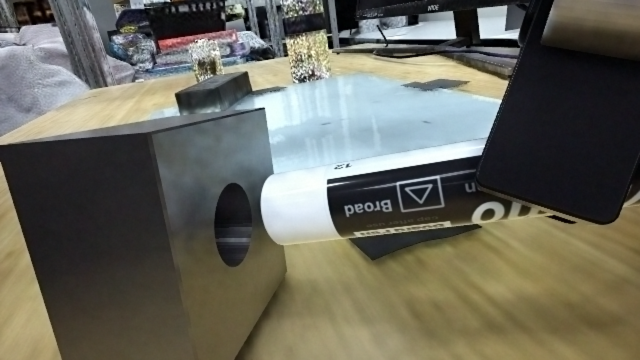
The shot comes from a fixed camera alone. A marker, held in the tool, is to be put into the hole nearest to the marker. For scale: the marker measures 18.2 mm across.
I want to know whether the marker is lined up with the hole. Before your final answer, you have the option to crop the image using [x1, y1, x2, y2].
[170, 0, 520, 350]
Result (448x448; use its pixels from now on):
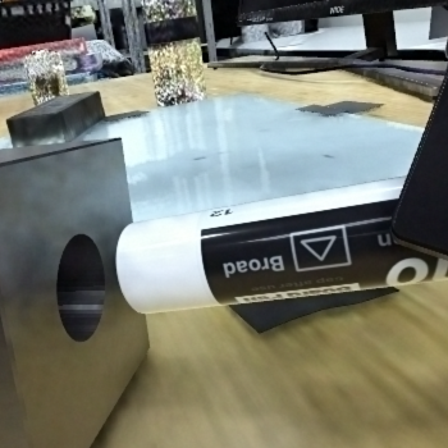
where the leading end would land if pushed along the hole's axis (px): (76, 269)
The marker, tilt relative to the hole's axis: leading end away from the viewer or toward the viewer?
away
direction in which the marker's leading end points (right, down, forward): [-0.91, 0.15, 0.38]
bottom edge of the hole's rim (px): (83, 341)
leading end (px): (138, 268)
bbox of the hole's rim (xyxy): [56, 233, 105, 341]
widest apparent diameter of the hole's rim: 108 px
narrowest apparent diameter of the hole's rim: 48 px
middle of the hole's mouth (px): (83, 287)
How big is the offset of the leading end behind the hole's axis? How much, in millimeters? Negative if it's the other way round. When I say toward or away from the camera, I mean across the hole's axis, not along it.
-3.0
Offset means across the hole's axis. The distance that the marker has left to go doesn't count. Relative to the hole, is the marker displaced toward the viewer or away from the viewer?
Toward the viewer
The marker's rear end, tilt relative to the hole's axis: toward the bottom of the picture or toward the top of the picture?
up
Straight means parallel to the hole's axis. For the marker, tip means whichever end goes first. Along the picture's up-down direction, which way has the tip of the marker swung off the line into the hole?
Downward
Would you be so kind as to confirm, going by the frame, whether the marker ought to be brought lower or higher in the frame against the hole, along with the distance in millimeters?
Lower, 3.6 mm
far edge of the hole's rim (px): (105, 285)
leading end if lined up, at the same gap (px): (143, 285)
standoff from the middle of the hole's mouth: 13.4 mm
